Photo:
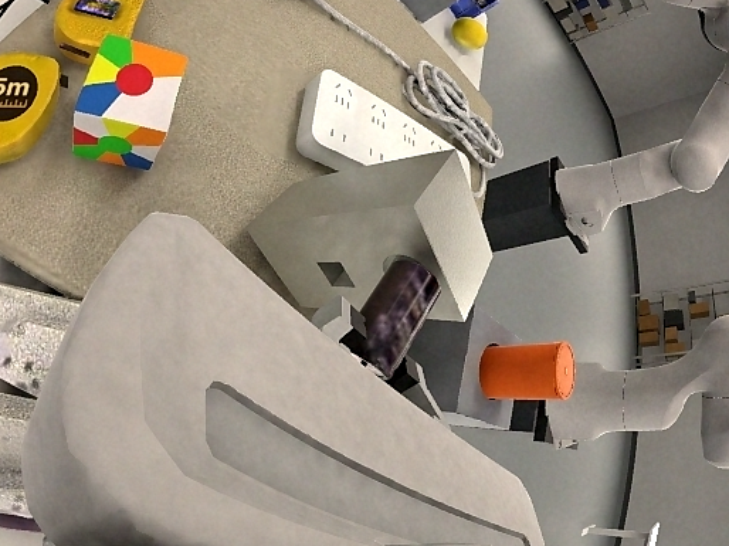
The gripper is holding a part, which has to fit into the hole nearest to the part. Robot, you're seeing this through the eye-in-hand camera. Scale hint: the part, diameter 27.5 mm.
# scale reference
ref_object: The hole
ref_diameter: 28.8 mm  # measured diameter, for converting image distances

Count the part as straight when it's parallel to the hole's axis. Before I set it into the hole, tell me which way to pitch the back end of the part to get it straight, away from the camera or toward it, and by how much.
Toward the camera by 12°
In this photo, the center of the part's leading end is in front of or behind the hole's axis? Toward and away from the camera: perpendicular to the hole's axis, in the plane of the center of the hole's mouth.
In front
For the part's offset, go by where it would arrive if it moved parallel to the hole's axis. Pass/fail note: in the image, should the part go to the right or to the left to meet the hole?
To the left
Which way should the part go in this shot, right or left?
It should go left.
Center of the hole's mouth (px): (407, 275)
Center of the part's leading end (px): (416, 276)
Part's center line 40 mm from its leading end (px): (373, 346)
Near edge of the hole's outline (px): (416, 260)
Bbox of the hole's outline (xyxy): [382, 254, 433, 295]
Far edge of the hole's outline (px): (399, 289)
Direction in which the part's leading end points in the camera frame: [0.50, -0.76, 0.42]
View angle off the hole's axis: 53°
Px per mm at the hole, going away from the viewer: 1.2
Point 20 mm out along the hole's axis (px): (390, 303)
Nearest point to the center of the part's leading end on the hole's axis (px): (401, 285)
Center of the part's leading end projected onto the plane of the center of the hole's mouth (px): (422, 266)
